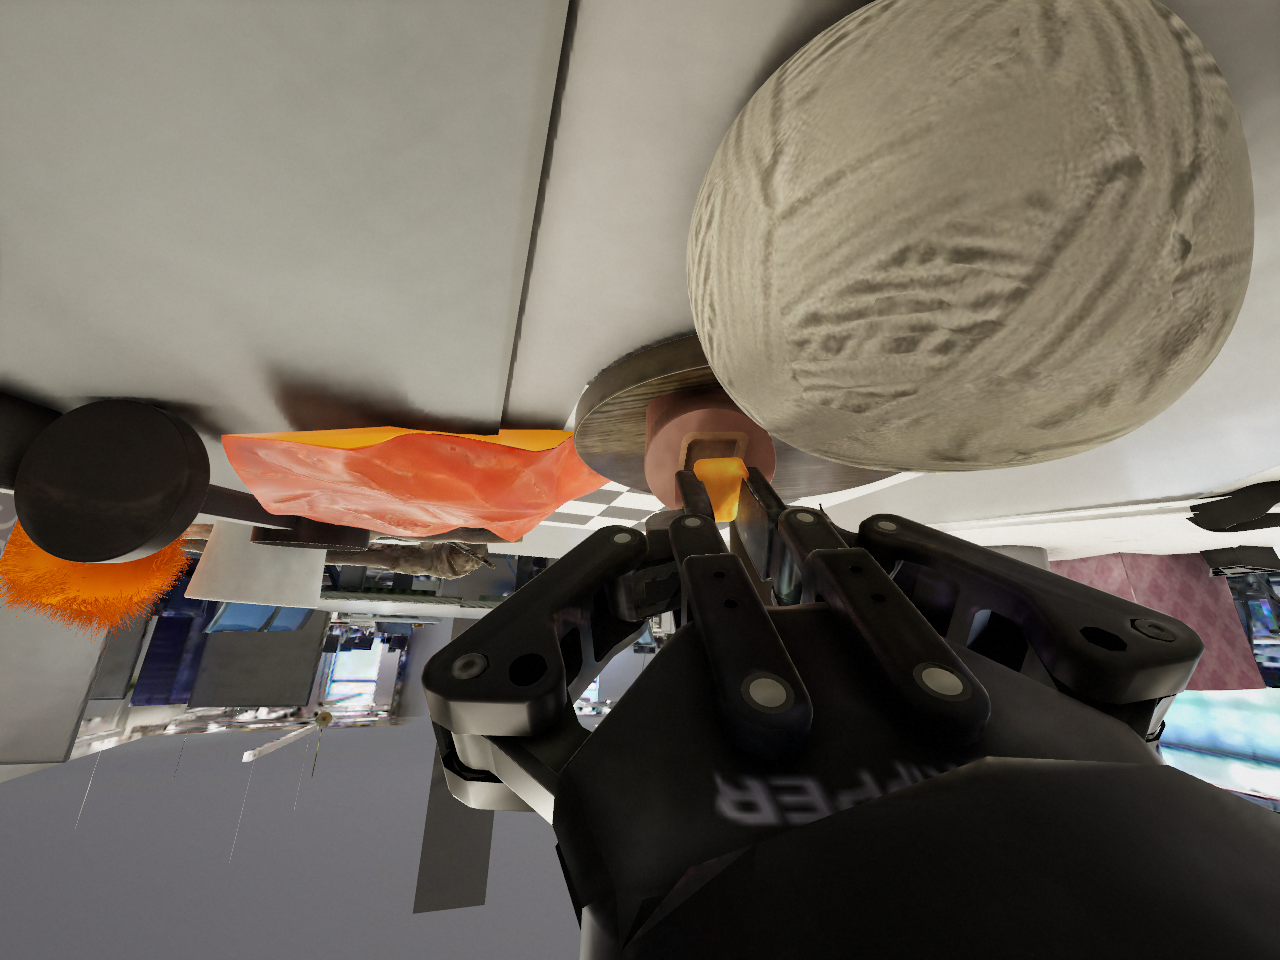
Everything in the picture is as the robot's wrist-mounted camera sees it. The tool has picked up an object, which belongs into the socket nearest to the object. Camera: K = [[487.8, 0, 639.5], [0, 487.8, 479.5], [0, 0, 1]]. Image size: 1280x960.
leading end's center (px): (713, 480)
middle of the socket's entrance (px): (709, 467)
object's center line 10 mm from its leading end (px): (718, 498)
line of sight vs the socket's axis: 32 degrees
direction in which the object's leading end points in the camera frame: [-0.04, -0.60, 0.80]
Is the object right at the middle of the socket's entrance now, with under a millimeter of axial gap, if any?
no
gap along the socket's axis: 9.2 mm
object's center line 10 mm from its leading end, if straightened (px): (716, 496)
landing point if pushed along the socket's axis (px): (711, 466)
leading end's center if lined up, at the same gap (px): (711, 481)
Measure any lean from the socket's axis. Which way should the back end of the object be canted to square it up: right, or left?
It should be canted left.
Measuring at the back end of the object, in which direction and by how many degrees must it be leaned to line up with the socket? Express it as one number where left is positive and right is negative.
+4°
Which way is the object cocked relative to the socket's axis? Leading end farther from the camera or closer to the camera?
closer
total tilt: 6 degrees
